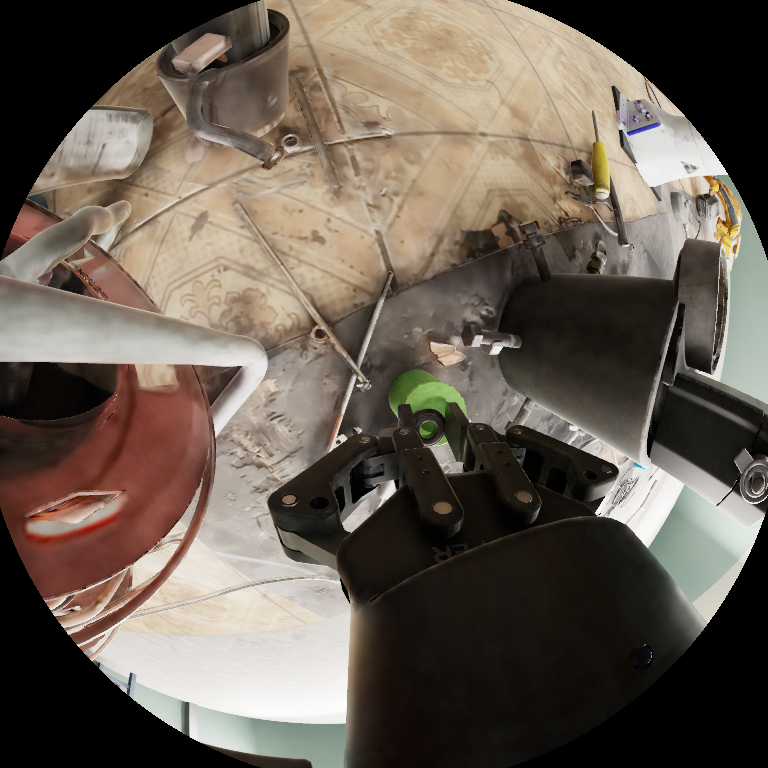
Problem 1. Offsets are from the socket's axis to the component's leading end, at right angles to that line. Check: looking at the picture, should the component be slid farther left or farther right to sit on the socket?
Farther right
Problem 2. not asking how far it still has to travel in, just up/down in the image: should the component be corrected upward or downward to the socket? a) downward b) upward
b
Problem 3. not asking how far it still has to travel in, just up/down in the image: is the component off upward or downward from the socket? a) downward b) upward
a
